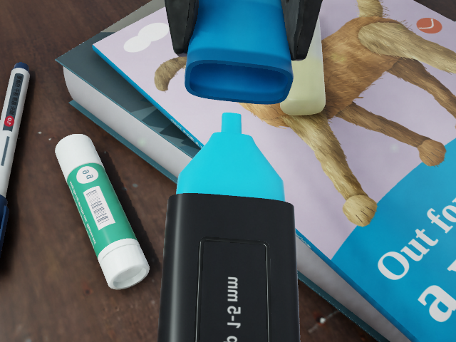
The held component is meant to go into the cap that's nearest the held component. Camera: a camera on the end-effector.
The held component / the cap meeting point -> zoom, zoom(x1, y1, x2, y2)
zoom(90, 10, 310, 230)
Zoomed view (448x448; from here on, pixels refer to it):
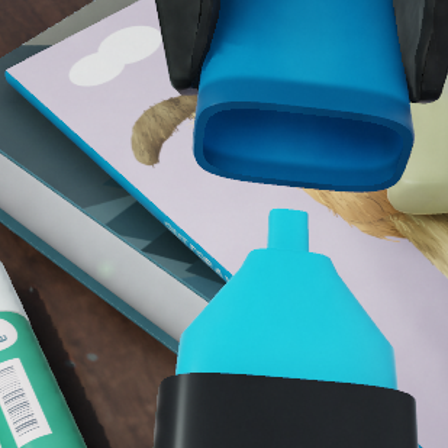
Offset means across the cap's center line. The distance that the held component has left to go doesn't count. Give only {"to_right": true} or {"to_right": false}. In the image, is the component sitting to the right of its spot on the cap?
{"to_right": false}
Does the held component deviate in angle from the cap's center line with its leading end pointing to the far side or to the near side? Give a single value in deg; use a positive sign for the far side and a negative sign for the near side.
-8
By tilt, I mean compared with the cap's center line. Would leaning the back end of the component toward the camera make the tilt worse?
No
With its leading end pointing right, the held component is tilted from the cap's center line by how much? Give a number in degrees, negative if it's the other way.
1
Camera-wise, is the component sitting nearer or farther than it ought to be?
farther
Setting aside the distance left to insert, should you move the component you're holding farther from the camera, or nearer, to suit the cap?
Nearer
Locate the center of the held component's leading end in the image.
[288, 208]
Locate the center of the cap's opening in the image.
[302, 148]
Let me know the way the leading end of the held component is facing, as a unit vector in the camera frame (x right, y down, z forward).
[0.02, -0.88, 0.48]
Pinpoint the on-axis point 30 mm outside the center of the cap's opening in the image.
[303, 348]
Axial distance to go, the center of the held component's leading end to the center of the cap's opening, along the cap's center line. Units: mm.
9.3 mm
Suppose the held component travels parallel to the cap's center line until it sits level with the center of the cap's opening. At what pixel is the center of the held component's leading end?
[288, 153]
